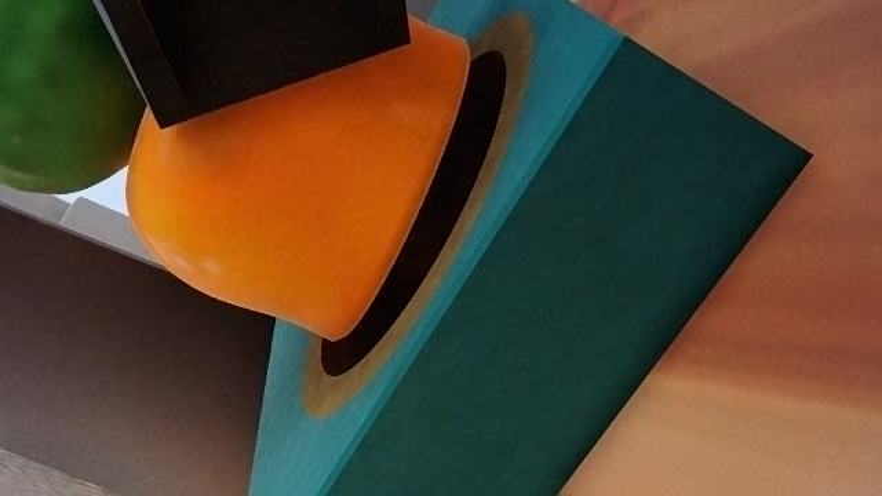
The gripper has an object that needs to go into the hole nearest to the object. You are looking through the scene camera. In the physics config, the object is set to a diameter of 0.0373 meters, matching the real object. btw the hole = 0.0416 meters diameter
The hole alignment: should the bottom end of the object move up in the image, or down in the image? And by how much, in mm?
2 mm down

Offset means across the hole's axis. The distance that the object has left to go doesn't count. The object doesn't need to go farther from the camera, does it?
Yes, it does.

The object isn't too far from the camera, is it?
No, it isn't.

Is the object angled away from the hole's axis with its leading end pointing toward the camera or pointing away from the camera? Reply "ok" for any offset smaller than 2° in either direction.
Toward

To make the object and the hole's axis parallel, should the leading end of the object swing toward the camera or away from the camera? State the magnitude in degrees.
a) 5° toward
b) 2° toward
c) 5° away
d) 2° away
c

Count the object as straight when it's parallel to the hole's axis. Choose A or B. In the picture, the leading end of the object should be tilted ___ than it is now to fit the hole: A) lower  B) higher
A

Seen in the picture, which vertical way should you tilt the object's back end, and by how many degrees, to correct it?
Up, 4°
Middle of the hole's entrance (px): [406, 210]
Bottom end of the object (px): [400, 192]
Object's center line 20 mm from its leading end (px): [233, 118]
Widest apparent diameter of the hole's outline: 364 px
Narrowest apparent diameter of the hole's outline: 84 px
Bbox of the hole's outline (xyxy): [321, 50, 506, 375]
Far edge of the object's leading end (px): [384, 184]
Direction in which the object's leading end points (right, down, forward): [0.90, 0.39, 0.20]
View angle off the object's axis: 82°
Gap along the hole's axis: 2 mm
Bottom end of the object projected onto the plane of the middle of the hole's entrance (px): [415, 200]
